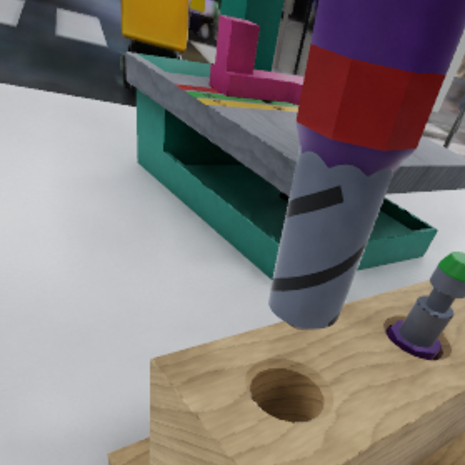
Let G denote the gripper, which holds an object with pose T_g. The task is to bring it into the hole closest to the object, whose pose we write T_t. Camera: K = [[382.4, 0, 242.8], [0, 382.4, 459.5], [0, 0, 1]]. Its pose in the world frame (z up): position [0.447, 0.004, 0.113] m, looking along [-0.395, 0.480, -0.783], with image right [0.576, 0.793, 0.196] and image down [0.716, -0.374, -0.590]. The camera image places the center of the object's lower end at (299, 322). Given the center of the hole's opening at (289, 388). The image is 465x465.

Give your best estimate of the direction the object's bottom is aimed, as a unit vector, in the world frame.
[0.03, 0.05, -1.00]
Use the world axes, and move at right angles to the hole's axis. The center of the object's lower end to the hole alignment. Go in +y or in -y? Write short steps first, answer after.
Move right ≈ 2.7 mm, along [0.80, 0.60, 0.00]
Move away from the camera ≈ 3.7 mm, along [-0.60, 0.80, 0.00]
y: 2.7 × 0.6 + 3.7 × 0.8 = 4.6 mm
Answer: +y
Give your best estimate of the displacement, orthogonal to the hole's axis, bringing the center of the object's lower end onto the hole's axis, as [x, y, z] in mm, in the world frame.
[0.0, 4.6, 0.0]
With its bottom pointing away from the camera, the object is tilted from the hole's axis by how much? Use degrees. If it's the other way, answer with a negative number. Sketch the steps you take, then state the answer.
Bottom at (299, 322)
30 mm back along its center line: (369, 81)
If it were straight, that would be at (384, 85)
The difference has a component of 0.8 px toward the camera
At about 1.27 px/mm, that's 0.8 / 1.27 = 0.6 mm
Its rear end leans asin(0.6 / 30) = 1° that way, so its bottom points away from the camera
Answer: 1
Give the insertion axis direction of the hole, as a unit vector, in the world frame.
[0.00, 0.00, -1.00]
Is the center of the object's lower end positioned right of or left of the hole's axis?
Left
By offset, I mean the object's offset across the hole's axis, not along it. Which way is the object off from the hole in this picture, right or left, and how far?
Left, 2.7 mm
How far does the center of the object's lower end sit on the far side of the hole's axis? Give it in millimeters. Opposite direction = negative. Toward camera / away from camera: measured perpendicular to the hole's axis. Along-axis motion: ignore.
-3.7
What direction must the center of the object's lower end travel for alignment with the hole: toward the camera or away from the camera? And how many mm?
Away, 3.7 mm
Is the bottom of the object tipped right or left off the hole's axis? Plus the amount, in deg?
Right, 3°
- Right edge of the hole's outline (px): (330, 403)
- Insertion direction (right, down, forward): [-0.20, 0.59, 0.78]
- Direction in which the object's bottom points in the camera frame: [-0.14, 0.59, 0.79]
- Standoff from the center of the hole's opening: 17.1 mm
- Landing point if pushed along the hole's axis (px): (273, 395)
